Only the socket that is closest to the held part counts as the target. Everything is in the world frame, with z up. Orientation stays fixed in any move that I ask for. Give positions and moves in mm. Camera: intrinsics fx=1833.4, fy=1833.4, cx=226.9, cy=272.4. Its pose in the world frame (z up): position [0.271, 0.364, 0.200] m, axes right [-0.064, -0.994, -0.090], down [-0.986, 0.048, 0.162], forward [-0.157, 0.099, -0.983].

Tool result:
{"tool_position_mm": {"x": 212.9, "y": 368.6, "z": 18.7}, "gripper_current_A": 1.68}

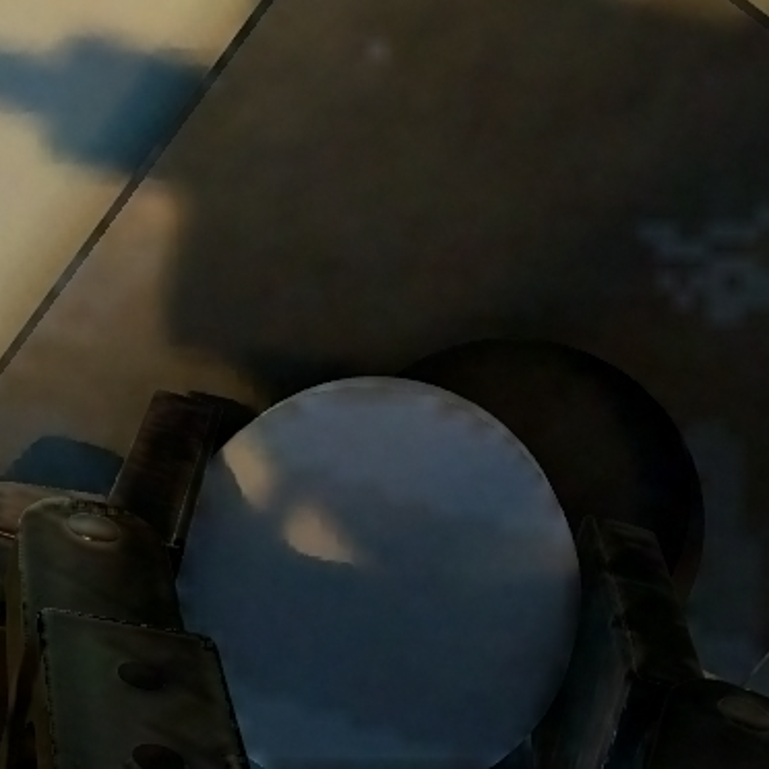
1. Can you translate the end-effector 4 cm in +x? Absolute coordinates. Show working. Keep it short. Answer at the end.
Now at {"x": 212.9, "y": 368.6, "z": 18.7}
Move by {"x": 40.0, "y": 0.0, "z": 0.0}
x: 212.9 + 40.0 = 252.9
y: 368.6 + 0.0 = 368.6
z: 18.7 + 0.0 = 18.7
Answer: {"x": 252.9, "y": 368.6, "z": 18.7}
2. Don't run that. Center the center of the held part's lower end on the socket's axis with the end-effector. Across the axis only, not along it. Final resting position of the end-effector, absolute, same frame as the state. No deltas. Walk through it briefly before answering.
Now at {"x": 212.9, "y": 368.6, "z": 18.7}
Move by {"x": 1.5, "y": -14.1, "z": 0.0}
x: 212.9 + 1.5 = 214.4
y: 368.6 - 14.1 = 354.5
z: 18.7 + 0.0 = 18.7
Answer: {"x": 214.4, "y": 354.5, "z": 18.7}
